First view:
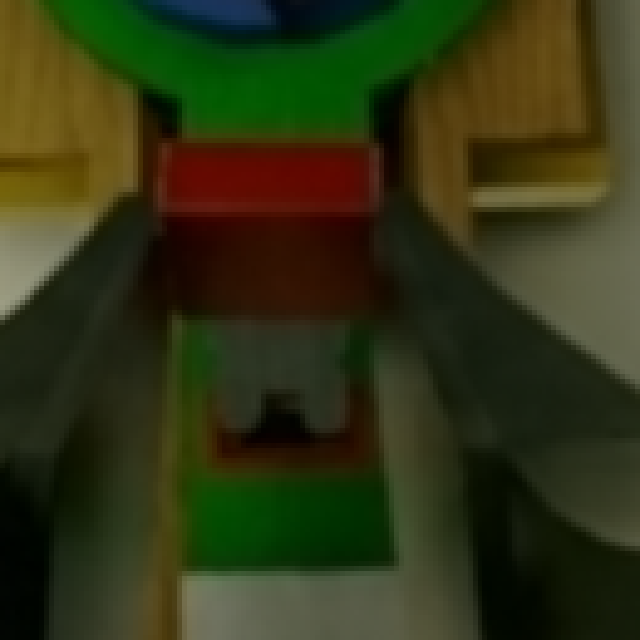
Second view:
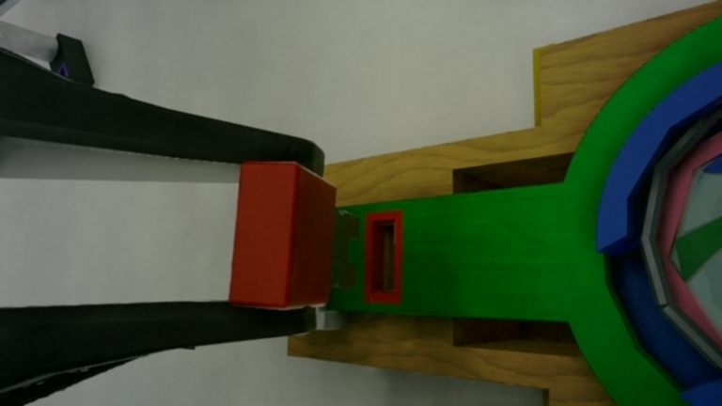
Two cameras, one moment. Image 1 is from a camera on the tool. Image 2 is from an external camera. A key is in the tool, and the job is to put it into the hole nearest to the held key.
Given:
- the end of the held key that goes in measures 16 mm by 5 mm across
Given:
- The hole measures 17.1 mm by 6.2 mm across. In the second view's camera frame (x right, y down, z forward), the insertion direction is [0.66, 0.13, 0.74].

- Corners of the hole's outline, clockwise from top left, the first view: (221, 403), (349, 399), (351, 449), (222, 453)
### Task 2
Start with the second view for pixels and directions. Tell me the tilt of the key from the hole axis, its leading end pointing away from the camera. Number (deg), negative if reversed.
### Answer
27
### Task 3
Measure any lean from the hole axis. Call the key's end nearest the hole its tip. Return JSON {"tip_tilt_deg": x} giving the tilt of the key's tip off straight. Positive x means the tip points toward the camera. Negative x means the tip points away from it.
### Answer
{"tip_tilt_deg": -27}
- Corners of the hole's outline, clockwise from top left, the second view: (373, 222), (393, 221), (392, 292), (372, 291)
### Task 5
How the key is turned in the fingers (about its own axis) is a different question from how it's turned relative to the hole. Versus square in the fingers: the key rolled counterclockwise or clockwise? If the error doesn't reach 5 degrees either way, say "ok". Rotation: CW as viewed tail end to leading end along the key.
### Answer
ok
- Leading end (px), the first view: (282, 423)
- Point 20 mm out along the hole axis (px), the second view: (327, 251)
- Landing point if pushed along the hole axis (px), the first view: (285, 423)
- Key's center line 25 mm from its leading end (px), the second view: (318, 245)
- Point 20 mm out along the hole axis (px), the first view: (281, 425)
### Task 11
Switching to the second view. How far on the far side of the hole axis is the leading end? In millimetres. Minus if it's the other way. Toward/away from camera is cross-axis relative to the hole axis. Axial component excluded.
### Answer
0
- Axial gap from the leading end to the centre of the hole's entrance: 12 mm
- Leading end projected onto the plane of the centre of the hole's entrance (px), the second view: (383, 256)
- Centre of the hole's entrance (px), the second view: (382, 256)
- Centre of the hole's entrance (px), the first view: (286, 426)
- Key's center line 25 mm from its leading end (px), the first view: (276, 317)
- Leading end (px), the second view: (351, 253)
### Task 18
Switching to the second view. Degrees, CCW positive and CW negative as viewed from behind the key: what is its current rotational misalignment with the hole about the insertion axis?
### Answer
-3°
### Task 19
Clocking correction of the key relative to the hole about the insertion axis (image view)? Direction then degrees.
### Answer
CCW 3 deg
